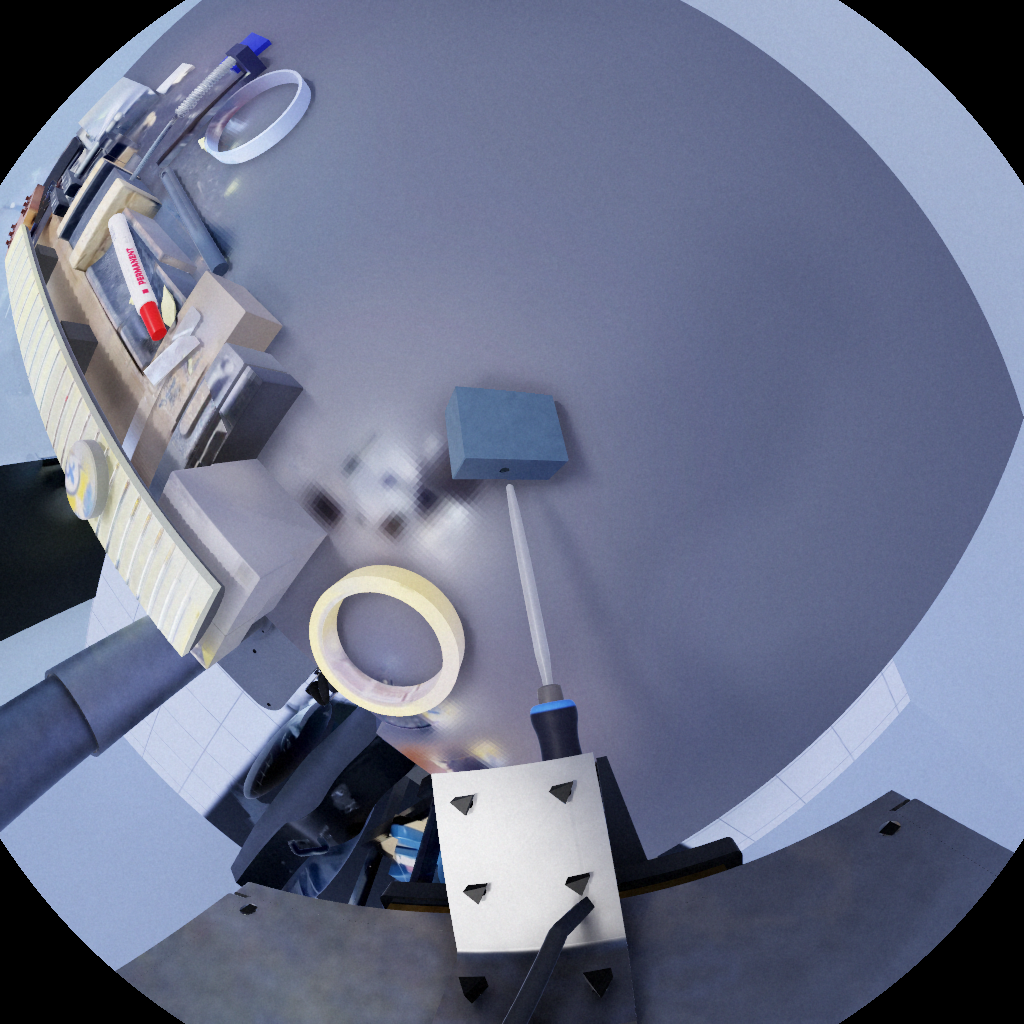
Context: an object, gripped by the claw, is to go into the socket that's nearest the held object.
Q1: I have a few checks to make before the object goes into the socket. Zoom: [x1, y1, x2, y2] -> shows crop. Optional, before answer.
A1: [440, 430, 560, 550]
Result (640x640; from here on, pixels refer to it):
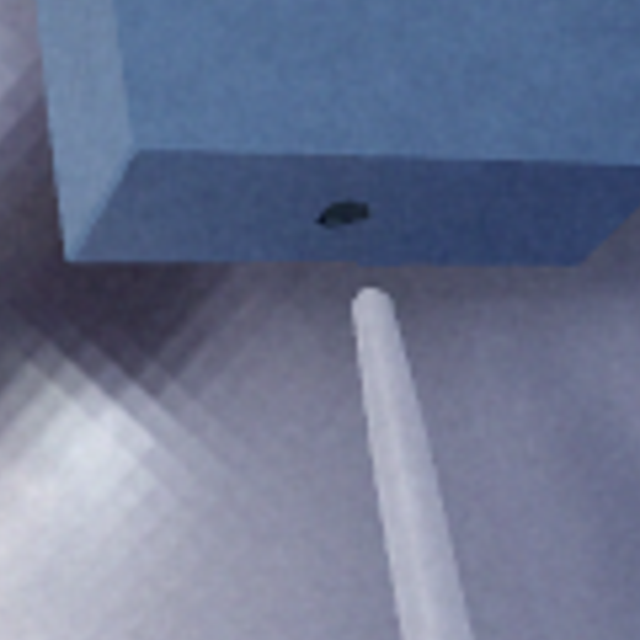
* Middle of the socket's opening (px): (348, 214)
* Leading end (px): (368, 298)
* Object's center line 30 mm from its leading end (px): (427, 600)
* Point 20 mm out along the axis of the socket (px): (384, 419)
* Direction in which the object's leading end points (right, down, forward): [-0.17, -0.86, 0.48]
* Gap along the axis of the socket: 8.8 mm
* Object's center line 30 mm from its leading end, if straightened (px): (426, 621)
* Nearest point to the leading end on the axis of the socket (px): (364, 302)
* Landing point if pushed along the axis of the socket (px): (353, 210)

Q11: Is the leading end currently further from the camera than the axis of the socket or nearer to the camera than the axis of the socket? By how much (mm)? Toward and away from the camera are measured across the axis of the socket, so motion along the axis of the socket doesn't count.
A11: Nearer, 0.6 mm

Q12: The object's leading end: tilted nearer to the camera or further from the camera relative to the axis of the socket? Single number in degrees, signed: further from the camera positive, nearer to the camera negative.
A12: 10

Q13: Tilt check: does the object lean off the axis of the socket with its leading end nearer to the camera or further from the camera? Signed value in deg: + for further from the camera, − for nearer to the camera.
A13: 10

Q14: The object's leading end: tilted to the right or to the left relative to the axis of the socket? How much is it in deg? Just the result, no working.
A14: Left, 1 degree

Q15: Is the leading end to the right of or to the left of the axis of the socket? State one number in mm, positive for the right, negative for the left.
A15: 0.5
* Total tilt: 10 degrees
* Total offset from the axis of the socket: 0.8 mm
